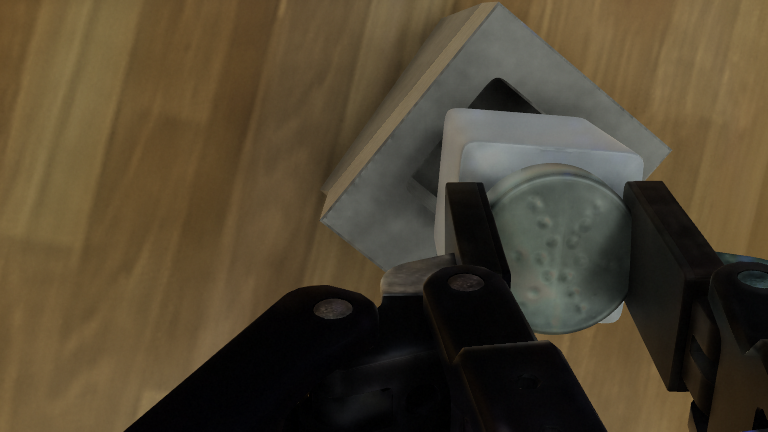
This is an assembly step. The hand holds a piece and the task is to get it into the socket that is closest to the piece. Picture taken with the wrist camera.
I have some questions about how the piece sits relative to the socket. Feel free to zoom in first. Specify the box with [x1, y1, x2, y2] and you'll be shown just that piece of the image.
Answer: [320, 0, 670, 350]
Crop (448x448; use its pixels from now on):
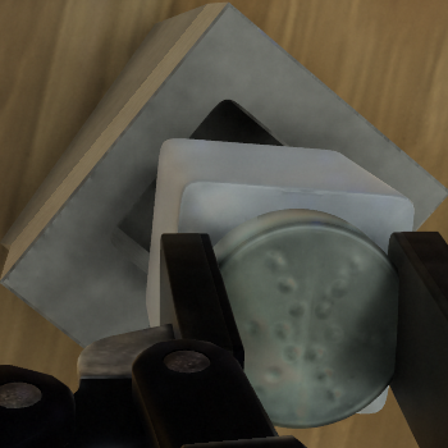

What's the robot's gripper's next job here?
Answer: Roll the piece 35 degrees clockwise, as seen from its back end. Then slide it straight in.
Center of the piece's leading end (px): (242, 232)
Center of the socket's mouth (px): (237, 226)
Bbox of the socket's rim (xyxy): [104, 93, 370, 354]
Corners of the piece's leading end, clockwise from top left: (160, 135), (345, 150), (321, 325), (143, 312)
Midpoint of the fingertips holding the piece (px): (295, 295)
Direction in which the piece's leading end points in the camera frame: [0.00, -0.24, 0.97]
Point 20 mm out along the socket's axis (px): (250, 246)

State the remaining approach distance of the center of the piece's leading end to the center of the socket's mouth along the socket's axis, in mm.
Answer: Hard to tell from nearly end-on: about 0 to 19 mm. A look from the side would help.
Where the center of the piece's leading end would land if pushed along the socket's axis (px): (237, 225)
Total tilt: 1 degree
